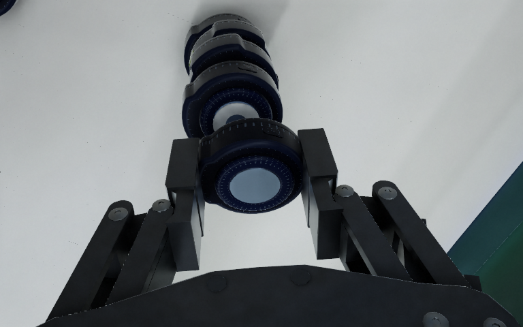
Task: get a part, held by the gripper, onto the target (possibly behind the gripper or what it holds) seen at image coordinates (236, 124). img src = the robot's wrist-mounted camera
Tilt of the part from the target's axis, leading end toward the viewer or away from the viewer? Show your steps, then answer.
If it were straight, the part would be seen about 35° from end-on
It's seen about 44° from end-on
Its tail end leans 44 - 35 = 9° away from the viewer, so its leading end points toward the viewer
Final answer: toward
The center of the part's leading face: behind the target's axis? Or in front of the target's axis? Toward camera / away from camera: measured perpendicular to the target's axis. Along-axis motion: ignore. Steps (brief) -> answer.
Leading end at [249, 156], target at [236, 124]
Gap along the axis ≈ 10.0 mm
Pushed straight on, it lands at [246, 137]
Its miss has a component of 14.5 px away from the viewer
Scale that way ≈ 2.81 px/mm
Offset = 14.5 / 2.81 = 5.2 mm
Final answer: behind
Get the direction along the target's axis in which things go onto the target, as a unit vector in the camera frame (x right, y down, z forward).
[-0.11, -0.58, 0.81]
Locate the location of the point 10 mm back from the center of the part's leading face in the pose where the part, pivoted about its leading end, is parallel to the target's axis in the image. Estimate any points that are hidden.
[252, 176]
